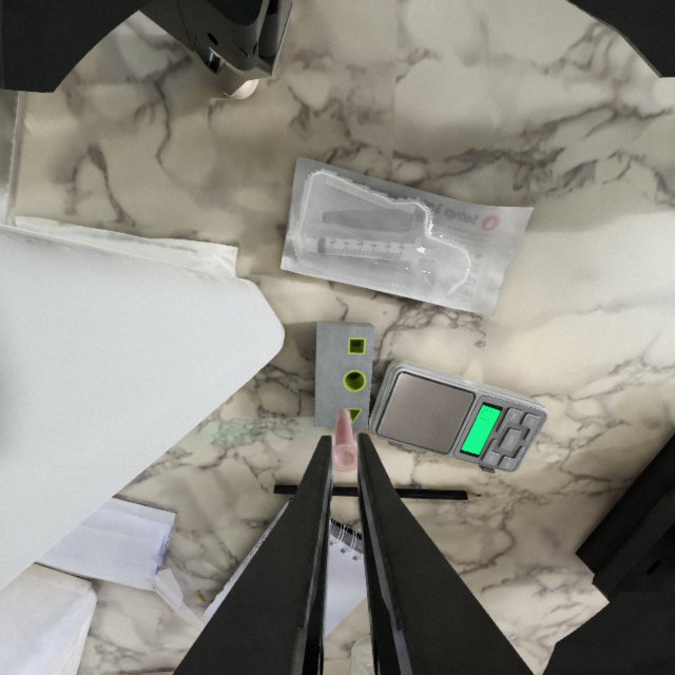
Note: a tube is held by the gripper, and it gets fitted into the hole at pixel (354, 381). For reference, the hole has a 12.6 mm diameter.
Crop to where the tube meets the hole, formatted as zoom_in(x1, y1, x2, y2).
zoom_in(290, 330, 410, 450)
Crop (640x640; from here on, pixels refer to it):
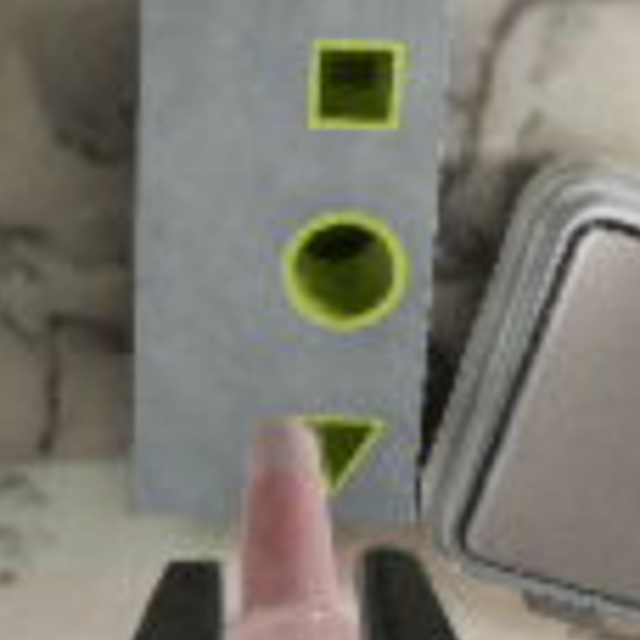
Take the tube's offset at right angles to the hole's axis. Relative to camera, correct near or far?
Near
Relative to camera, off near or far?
Far
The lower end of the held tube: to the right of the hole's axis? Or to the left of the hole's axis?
Left
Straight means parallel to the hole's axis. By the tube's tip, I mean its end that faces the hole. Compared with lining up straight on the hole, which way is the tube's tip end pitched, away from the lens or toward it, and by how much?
Toward the lens, 4.0°
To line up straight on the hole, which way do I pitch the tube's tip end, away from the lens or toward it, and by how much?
Away from the lens, 4.0°
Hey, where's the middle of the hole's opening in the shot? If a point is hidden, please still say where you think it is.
(344, 271)
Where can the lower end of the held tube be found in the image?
(282, 446)
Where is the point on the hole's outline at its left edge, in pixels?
(293, 276)
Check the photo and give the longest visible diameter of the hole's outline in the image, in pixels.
102
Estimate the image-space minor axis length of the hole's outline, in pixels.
95
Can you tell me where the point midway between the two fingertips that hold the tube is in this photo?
(289, 597)
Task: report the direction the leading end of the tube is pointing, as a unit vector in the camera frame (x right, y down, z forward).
[0.00, -0.25, 0.97]
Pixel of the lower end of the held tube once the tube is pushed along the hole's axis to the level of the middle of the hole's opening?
(279, 379)
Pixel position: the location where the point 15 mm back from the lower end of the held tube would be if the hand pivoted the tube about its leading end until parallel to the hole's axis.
(285, 530)
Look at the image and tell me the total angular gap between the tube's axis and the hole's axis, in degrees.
4.0
